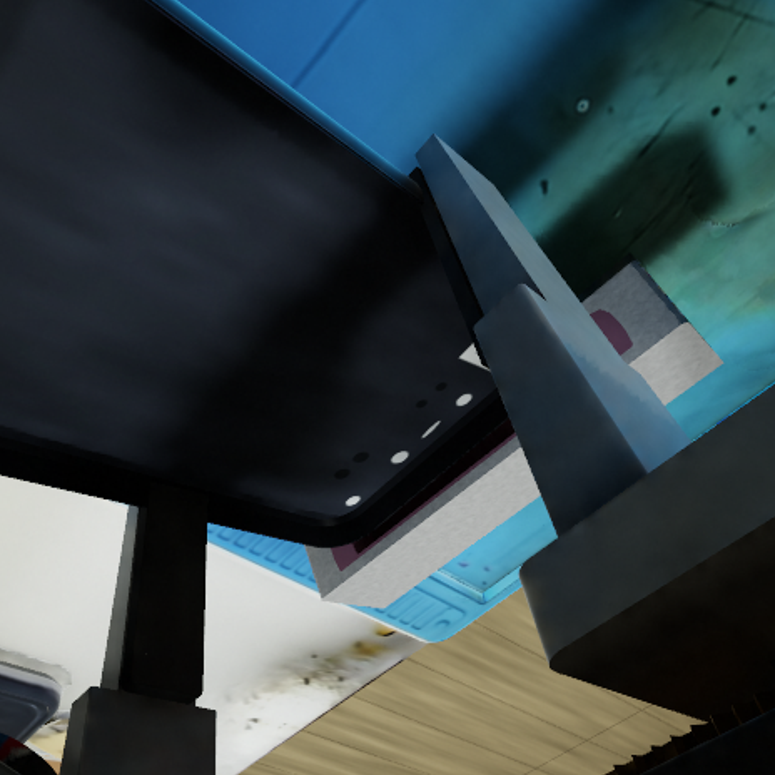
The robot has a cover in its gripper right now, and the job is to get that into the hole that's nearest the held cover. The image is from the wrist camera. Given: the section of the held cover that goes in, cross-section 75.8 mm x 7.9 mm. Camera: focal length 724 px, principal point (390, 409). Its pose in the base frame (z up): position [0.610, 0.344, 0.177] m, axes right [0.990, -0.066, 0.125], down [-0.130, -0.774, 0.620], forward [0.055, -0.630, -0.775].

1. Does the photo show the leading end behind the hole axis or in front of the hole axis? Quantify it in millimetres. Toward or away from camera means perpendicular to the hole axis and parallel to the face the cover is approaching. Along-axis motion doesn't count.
13 mm in front

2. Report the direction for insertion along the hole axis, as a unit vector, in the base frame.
[0.62, -0.72, -0.32]

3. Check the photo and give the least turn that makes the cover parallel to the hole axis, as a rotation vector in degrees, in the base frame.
[3, 4, -3]

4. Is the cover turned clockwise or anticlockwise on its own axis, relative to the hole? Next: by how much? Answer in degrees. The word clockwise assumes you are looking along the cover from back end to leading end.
0.6° clockwise

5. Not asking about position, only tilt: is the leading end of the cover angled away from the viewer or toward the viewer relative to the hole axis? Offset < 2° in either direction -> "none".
toward

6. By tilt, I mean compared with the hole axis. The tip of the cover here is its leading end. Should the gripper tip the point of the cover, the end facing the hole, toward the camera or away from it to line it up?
Away from it

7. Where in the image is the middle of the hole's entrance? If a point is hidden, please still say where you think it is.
(461, 448)

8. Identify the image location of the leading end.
(457, 445)

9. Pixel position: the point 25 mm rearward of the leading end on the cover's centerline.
(373, 409)

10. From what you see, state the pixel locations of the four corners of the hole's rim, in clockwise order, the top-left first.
(343, 519), (581, 326), (606, 361), (356, 555)

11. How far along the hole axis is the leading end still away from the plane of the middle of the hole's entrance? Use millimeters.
19 mm

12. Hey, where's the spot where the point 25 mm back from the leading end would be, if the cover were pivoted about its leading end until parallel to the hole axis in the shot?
(382, 412)

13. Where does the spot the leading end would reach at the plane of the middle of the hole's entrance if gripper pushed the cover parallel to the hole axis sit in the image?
(503, 464)
